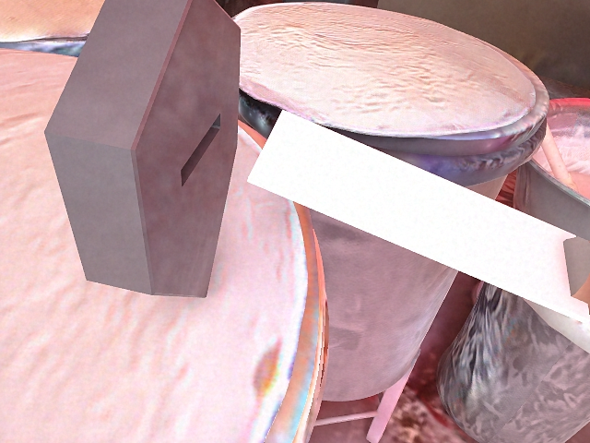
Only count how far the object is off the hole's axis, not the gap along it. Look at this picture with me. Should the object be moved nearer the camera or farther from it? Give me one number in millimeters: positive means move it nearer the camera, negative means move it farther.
-8 mm
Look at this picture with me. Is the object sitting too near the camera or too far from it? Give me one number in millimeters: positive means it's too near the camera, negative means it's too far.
+8 mm
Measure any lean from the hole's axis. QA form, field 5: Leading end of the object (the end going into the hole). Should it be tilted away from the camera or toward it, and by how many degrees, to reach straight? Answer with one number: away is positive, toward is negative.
6°
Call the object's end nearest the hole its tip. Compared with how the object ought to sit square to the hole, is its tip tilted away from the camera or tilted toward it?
Toward it
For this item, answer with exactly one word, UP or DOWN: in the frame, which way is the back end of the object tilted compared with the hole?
DOWN
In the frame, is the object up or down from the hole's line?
It's up from the line in the frame.
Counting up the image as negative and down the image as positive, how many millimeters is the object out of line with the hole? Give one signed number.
-5 mm
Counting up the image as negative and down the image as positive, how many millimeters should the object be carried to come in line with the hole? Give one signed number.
+5 mm
